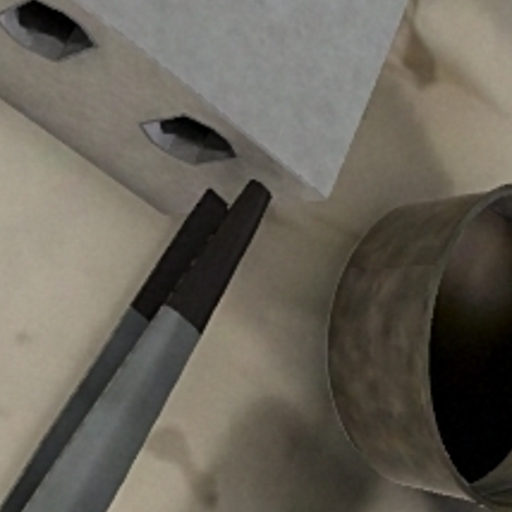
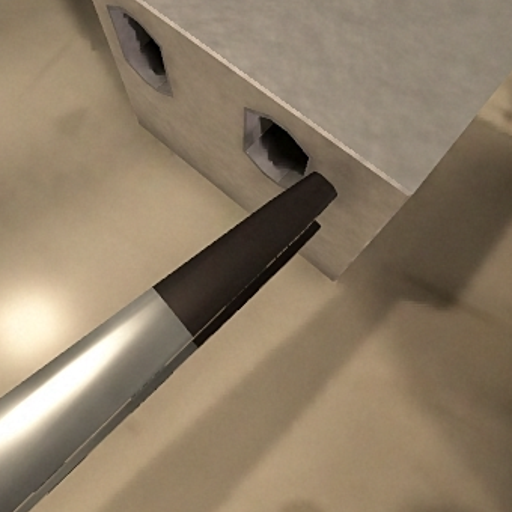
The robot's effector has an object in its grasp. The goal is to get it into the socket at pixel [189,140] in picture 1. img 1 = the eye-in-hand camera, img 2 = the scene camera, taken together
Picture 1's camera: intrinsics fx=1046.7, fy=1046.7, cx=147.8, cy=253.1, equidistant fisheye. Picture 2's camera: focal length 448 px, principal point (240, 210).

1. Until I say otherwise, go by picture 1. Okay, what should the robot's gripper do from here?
Tilt the object's rear end 5° right and 6° to the far side, pivoting on its leading end. Move the object 12.7 mm left and 2.9 mm to the near side. Then guide it straight in.
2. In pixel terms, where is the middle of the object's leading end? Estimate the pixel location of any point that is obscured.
(239, 192)
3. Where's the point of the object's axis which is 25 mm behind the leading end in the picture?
(177, 298)
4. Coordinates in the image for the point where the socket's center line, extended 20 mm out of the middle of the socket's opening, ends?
(145, 231)
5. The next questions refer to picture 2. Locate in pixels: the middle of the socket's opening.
(274, 154)
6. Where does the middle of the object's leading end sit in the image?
(317, 201)
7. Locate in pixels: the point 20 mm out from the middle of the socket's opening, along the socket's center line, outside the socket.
(200, 230)
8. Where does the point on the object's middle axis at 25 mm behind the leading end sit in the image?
(202, 298)
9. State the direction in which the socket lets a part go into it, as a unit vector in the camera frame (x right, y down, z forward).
[0.66, -0.70, 0.28]
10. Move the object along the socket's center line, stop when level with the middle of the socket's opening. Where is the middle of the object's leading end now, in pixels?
(331, 185)
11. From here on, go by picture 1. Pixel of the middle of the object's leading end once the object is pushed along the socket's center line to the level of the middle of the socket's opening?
(247, 174)
